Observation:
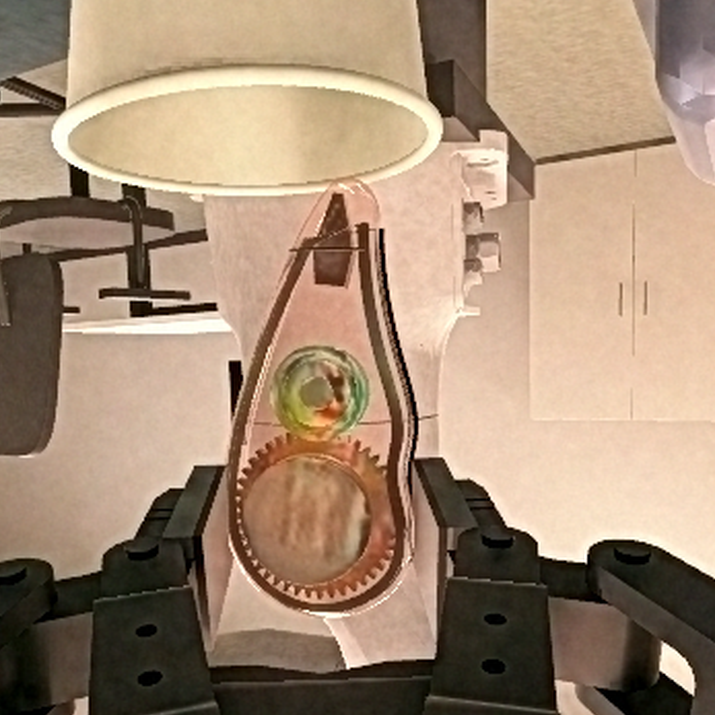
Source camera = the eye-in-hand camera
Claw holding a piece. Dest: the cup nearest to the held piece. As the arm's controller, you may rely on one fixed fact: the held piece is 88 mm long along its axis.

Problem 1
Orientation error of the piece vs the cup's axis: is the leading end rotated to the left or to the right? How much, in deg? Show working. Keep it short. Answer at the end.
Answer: Leading end at (352, 181)
50 mm back along its center line: (335, 430)
If it were straight, that would be at (360, 431)
The difference has a component of 24.6 px to the left
At about 4.82 px/mm, that's 24.6 / 4.82 = 5.1 mm
Its rear end leans asin(5.1 / 50) = 6° that way, so its leading end points to the right
Answer: right, 6 degrees
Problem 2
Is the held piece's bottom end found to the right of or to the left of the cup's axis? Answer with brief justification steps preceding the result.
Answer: Leading end at (352, 181), cup at (258, 153)
Gap along the axis ≈ 6.3 mm
Pushed straight in, it lands at (351, 149)
Its miss has a component of 93.0 px to the right
Scale that way ≈ 5.04 px/mm
Offset = 93.0 / 5.04 = 18.5 mm
Answer: right
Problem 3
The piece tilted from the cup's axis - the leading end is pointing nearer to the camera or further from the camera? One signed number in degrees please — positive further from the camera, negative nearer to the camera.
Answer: -1
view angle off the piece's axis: 78 degrees
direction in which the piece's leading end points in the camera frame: [0.07, -0.99, -0.13]
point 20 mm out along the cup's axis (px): (263, 255)
